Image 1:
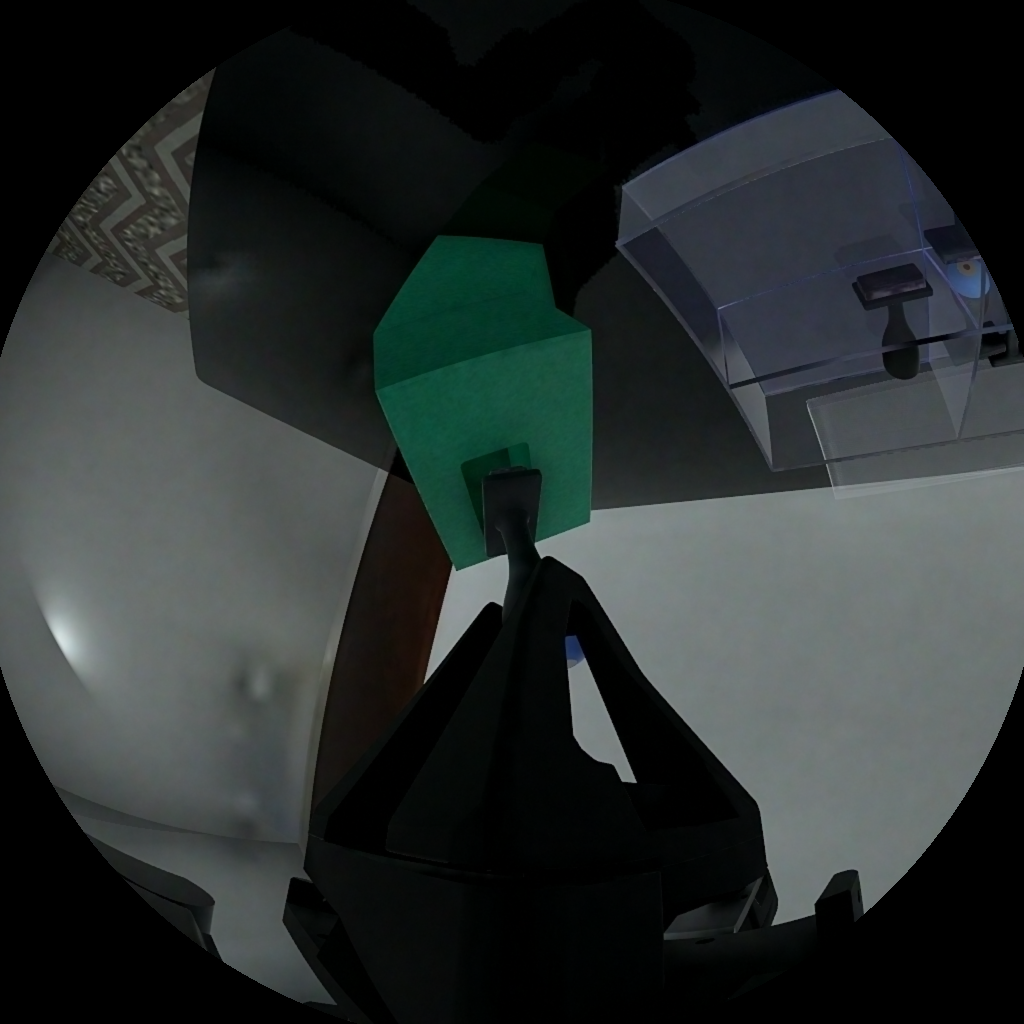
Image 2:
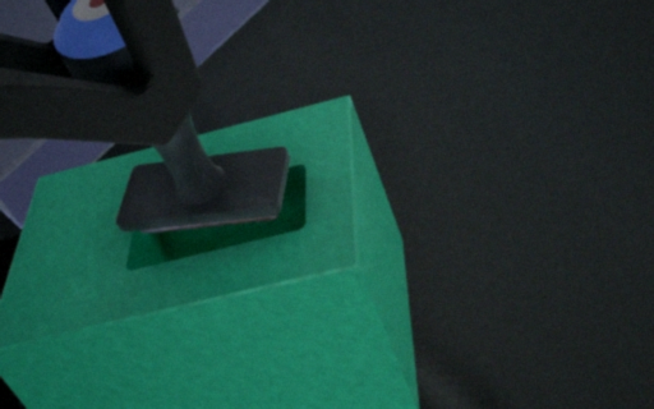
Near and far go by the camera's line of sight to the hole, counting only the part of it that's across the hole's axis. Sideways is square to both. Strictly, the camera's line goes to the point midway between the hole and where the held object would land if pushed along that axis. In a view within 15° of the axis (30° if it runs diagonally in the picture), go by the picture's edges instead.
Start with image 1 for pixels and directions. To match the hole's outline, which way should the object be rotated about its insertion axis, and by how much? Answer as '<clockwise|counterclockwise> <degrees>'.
counterclockwise 9

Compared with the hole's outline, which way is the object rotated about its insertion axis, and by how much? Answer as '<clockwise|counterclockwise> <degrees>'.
clockwise 9

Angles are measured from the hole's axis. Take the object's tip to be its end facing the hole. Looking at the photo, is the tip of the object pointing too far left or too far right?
It's pointing too far right.

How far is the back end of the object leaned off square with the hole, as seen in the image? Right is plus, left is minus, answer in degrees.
-6°
